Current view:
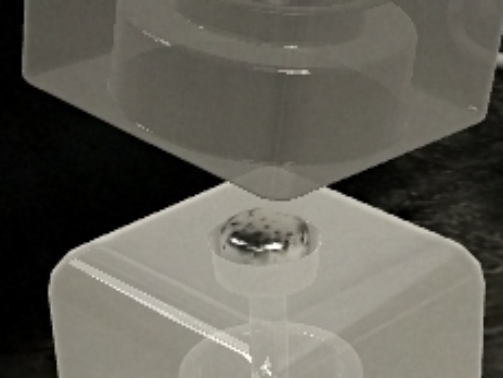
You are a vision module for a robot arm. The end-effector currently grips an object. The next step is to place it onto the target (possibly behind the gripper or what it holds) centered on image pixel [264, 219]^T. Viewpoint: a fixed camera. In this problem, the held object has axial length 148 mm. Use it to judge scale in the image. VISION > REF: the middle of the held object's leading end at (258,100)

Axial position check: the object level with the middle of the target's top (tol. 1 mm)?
no
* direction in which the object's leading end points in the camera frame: [-0.14, 0.83, 0.54]

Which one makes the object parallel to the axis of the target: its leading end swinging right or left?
right

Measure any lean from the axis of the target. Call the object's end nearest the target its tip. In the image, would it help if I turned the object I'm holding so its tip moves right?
Yes
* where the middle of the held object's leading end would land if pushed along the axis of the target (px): (263,219)

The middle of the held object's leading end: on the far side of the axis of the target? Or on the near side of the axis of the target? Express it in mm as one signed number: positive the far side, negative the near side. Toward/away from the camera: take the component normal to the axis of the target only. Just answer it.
0.2
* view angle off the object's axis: 67 degrees
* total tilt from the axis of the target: 8 degrees
